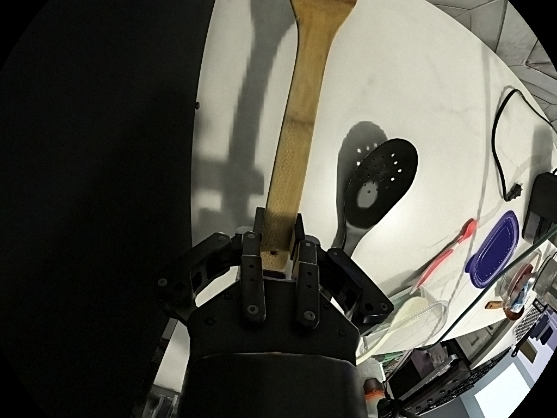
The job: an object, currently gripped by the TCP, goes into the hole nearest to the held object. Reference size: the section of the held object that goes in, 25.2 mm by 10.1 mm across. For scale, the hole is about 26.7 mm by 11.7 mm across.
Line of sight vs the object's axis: 56.3°
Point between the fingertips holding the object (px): (277, 220)
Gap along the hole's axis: 2.6 mm
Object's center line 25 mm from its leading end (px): (275, 242)

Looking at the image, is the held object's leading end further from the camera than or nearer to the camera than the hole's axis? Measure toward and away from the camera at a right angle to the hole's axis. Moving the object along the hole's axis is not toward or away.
Further

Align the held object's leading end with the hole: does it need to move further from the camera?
No

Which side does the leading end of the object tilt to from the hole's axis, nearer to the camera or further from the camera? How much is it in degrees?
Nearer, 3.1°
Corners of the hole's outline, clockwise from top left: (253, 269), (284, 274), (284, 282), (252, 278)

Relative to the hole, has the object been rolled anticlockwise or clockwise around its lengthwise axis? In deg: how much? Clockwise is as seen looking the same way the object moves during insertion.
Anticlockwise, 1.1°
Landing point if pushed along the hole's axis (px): (269, 270)
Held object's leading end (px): (270, 267)
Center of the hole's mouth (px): (268, 276)
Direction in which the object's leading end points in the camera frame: [-0.18, 0.93, 0.31]
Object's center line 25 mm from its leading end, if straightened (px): (275, 243)

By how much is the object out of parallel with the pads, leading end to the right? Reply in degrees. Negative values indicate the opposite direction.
-1.0
